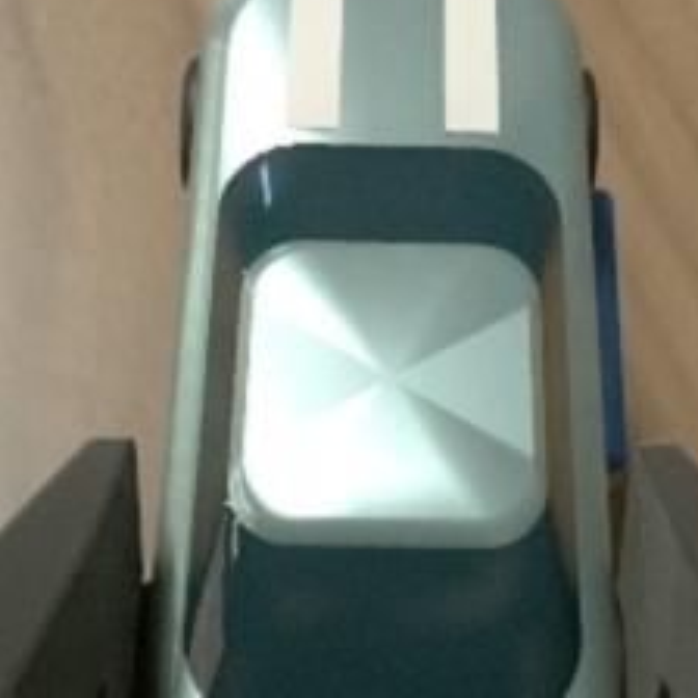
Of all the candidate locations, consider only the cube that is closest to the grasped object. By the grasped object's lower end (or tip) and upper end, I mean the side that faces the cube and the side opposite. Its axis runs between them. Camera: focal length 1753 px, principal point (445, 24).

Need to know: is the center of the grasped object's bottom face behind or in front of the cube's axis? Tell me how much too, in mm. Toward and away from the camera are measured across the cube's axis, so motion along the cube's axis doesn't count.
12 mm in front

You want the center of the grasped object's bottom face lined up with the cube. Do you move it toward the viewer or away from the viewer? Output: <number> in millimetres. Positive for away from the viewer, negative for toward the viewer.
12

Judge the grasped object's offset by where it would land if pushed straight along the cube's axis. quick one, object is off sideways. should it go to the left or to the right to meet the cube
to the right

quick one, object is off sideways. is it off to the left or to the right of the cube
to the left

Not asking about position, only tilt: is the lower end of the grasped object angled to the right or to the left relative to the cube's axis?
Right

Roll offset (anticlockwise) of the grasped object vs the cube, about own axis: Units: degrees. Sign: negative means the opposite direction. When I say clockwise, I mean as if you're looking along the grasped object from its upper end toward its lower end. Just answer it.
0.2

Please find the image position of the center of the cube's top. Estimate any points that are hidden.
(471, 306)

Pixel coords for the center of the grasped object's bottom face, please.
(383, 405)

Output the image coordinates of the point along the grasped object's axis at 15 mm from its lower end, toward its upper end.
(389, 318)

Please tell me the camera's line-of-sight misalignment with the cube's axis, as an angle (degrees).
27.7

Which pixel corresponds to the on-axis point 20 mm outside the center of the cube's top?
(518, 185)

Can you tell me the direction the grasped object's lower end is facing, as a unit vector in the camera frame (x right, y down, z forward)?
[-0.06, 0.58, 0.82]

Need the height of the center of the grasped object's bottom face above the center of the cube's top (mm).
4

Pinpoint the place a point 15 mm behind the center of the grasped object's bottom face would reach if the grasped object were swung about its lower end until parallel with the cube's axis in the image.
(411, 320)

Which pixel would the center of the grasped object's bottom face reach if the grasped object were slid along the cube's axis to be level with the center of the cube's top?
(377, 423)
